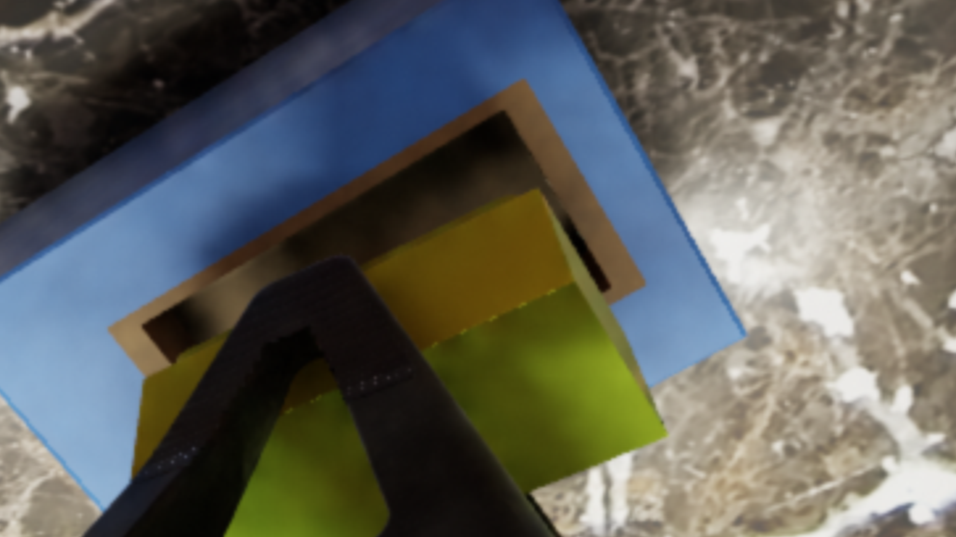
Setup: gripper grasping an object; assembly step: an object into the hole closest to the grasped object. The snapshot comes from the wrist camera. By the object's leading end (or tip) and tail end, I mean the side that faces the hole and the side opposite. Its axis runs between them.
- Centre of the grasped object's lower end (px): (379,333)
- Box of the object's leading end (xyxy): [167, 185, 595, 456]
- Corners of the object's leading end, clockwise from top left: (167,357), (520,185), (595,308), (262,456)
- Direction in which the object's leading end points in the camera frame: [-0.04, -0.55, 0.84]
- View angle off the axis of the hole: 28.7 degrees
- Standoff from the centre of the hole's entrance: 14.1 mm
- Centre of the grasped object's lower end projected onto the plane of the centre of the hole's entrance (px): (373,289)
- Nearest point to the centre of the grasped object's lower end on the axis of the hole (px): (382,351)
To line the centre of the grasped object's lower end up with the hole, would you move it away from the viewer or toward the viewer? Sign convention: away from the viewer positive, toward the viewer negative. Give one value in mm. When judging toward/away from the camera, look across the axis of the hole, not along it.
3.2
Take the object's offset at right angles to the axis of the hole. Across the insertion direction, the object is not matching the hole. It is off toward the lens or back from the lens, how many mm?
Toward the lens, 3.2 mm.
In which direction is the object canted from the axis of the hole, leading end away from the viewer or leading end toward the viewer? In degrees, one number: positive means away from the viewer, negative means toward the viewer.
-13.5
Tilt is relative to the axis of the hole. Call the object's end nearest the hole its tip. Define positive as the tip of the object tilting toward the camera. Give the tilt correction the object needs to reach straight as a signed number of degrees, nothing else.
-13.5
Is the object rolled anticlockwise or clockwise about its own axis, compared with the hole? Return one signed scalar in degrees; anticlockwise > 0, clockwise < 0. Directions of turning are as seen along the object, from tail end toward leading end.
-1.3
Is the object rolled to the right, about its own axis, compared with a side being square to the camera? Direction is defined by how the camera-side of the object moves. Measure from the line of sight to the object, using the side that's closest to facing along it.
No
